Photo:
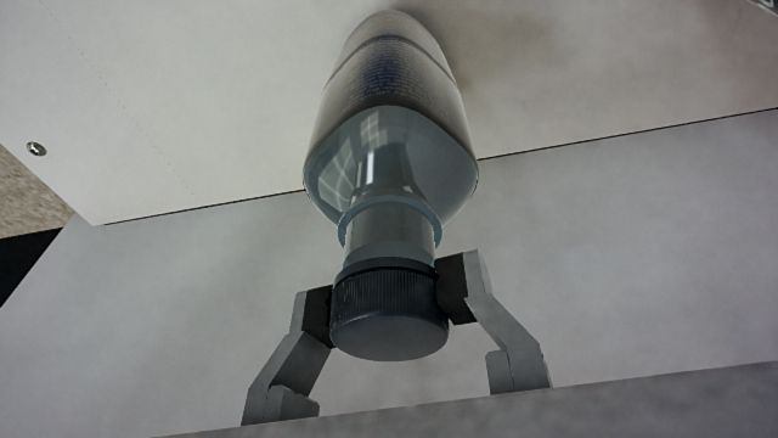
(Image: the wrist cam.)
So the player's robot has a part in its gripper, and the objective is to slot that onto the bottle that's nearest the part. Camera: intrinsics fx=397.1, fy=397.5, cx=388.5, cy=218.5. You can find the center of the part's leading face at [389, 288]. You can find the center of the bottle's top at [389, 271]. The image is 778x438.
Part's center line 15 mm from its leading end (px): [389, 329]
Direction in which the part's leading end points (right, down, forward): [0.00, -0.77, 0.64]
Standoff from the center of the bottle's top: 4 mm
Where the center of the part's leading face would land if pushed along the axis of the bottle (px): [389, 280]
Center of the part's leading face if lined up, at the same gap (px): [389, 280]
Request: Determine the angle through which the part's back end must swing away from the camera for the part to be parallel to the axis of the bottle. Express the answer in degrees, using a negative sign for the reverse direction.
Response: -4
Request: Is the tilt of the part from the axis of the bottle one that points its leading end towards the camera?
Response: Yes
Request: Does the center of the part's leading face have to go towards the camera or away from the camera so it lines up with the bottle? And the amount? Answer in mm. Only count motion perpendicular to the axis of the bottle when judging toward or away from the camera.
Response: Towards, 5 mm
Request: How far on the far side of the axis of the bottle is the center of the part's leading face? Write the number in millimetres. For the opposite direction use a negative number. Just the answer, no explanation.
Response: 5
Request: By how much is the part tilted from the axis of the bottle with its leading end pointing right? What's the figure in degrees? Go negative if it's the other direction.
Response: 0
